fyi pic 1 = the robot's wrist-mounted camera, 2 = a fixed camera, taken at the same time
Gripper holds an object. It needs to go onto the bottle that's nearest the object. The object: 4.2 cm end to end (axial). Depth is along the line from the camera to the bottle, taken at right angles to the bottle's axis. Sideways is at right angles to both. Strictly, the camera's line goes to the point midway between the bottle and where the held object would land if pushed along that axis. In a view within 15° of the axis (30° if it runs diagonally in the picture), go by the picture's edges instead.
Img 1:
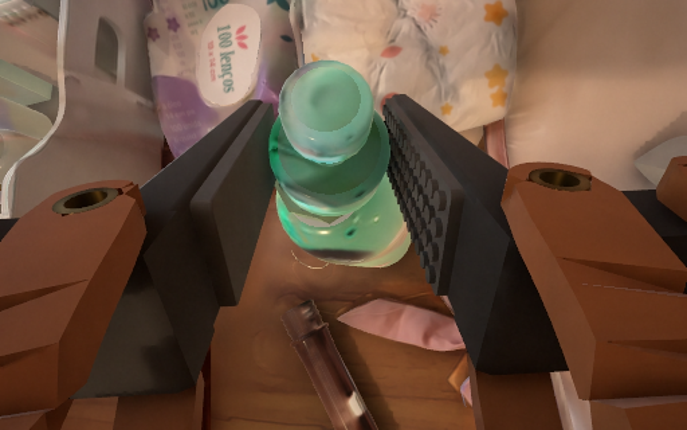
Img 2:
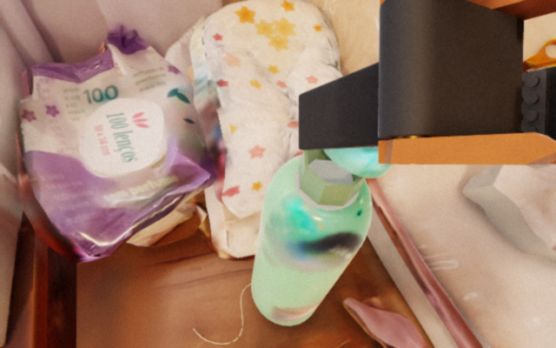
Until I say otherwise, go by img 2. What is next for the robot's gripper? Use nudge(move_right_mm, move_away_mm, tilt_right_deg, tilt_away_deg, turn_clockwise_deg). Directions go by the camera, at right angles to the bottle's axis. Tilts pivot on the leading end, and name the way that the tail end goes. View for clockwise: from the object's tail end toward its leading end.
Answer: nudge(-4.7, -6.4, -11, -9, 0)
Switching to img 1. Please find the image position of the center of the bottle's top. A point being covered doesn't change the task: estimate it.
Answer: [312, 176]
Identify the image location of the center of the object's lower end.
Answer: [330, 164]
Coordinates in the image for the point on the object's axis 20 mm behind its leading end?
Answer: [329, 141]
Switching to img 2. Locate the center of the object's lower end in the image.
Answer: [353, 146]
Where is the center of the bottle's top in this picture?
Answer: [335, 160]
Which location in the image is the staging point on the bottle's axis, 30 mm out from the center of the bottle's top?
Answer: [357, 104]
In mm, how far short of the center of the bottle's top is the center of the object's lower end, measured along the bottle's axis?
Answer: 4.9 mm
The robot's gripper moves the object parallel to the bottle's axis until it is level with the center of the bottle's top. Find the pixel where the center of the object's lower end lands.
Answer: [350, 154]
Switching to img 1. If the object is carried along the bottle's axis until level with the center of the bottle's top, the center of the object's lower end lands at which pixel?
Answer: [334, 169]
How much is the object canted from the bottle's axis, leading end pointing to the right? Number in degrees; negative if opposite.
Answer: -14
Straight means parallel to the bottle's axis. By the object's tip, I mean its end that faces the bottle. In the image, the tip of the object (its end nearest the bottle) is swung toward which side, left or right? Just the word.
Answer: left
